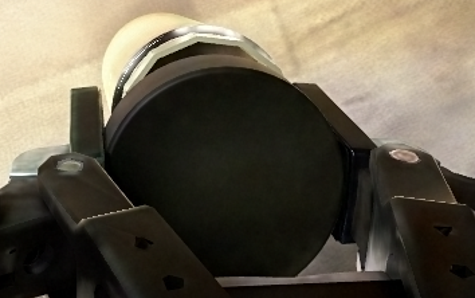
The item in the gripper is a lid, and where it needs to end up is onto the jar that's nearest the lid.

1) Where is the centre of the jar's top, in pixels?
[209, 124]
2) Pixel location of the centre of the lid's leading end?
[210, 165]
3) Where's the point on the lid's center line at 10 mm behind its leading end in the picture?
[221, 184]
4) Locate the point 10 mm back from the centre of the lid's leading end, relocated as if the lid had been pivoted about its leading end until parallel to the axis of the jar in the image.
[220, 179]
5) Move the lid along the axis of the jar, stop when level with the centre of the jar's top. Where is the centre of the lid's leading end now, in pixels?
[196, 144]
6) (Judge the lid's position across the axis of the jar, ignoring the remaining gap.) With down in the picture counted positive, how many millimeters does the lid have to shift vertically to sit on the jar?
-4.9 mm
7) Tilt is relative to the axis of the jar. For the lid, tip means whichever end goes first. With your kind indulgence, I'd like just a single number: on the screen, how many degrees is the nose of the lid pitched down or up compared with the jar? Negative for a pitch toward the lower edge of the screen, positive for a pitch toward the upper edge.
+5°
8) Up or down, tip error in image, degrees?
Up 5°
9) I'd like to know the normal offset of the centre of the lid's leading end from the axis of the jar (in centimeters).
0.58
